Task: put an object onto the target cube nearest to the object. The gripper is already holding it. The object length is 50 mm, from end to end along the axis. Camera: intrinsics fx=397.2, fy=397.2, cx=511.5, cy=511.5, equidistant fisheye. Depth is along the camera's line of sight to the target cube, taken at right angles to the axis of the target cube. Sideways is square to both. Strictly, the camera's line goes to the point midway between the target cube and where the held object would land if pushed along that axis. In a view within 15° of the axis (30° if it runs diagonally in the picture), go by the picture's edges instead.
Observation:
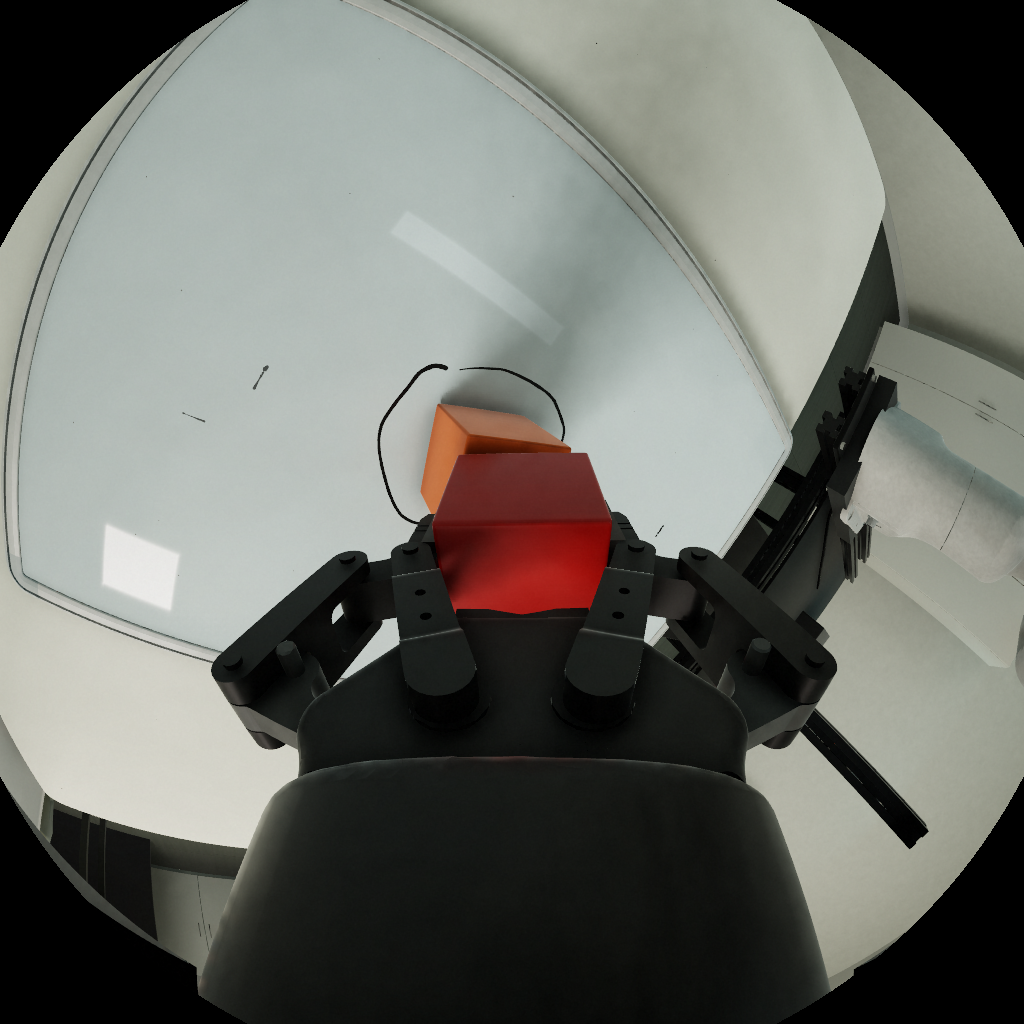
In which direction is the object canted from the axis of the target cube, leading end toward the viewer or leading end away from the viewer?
Away
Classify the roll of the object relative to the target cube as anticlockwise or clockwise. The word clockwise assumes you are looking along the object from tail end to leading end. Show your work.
Across its leading end, its midline runs from [463, 509] to [584, 508]
Matched to the target cube, that would run from [464, 493] to [580, 523]
So it's rolled about 17° anticlockwise
Final answer: Anticlockwise
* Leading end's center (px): [523, 508]
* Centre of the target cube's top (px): [509, 495]
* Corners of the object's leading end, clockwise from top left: [457, 453], [587, 451], [580, 556], [468, 558]
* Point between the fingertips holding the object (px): [523, 527]
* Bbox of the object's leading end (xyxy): [457, 451, 587, 558]
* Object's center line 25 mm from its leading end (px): [523, 544]
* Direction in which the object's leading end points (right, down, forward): [0.03, -0.51, 0.86]
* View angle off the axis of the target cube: 37 degrees
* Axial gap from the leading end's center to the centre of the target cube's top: 12.8 mm
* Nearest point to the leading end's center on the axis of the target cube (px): [522, 509]
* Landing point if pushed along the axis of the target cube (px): [510, 494]
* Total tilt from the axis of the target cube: 26 degrees
